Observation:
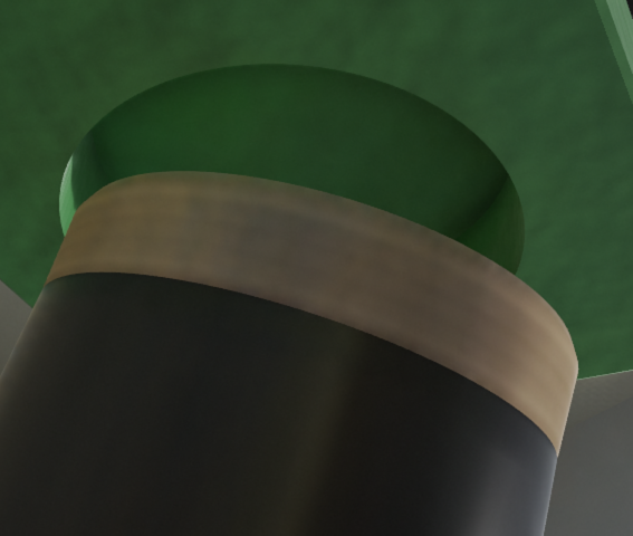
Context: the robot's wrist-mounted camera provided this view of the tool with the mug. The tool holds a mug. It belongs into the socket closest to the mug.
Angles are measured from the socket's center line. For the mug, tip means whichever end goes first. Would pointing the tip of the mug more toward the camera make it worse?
Yes
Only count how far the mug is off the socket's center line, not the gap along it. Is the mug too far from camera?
No
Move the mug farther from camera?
Yes
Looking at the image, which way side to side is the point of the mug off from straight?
Right
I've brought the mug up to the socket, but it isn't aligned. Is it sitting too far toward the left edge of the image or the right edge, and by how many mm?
The right edge, 6.3 mm
